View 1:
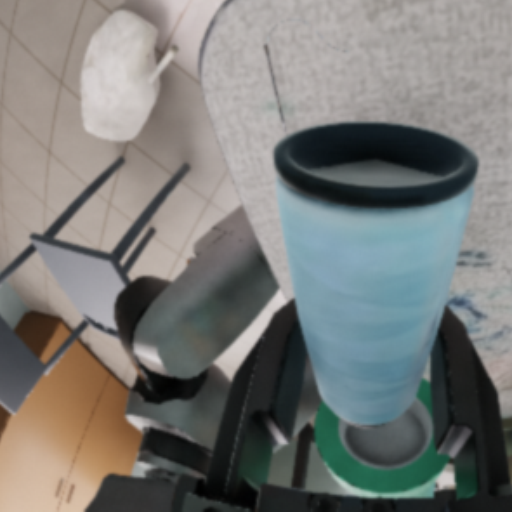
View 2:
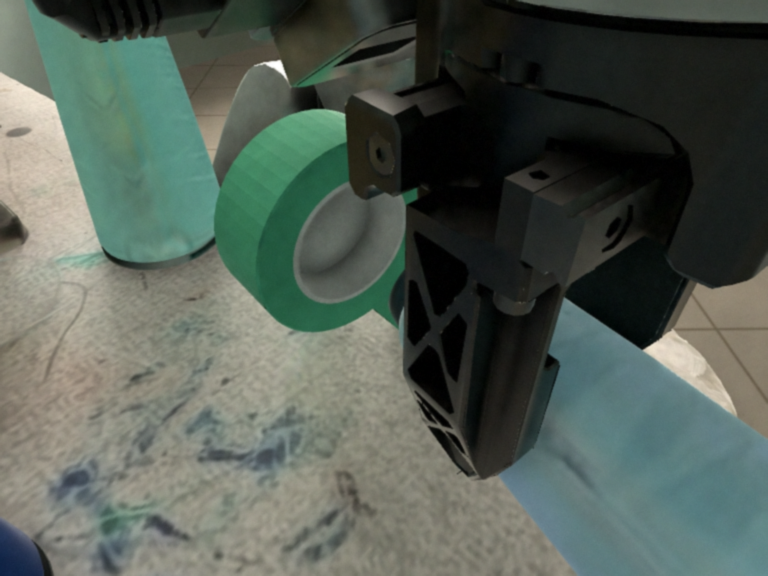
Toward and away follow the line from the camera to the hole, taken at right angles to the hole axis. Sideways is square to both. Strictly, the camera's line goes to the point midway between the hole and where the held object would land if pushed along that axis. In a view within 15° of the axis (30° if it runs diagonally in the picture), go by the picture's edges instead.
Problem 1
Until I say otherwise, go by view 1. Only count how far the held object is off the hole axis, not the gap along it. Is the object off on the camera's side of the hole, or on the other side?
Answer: the other side

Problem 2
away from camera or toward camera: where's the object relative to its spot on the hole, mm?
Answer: away from camera, 3.5 mm

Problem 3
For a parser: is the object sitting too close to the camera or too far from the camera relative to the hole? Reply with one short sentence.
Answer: It is too far from the camera.

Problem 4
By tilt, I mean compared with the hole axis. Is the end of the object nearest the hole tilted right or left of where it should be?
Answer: left

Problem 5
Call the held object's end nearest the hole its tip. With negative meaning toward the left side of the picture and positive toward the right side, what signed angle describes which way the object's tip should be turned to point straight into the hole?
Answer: +2°

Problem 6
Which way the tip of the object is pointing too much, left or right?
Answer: It points too much to the left.

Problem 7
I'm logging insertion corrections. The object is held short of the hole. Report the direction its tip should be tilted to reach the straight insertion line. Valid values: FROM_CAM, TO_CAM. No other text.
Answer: FROM_CAM

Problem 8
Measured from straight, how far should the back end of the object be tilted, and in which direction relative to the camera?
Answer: 9°, toward the camera

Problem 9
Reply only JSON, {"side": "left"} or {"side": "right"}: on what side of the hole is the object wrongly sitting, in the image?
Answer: {"side": "left"}
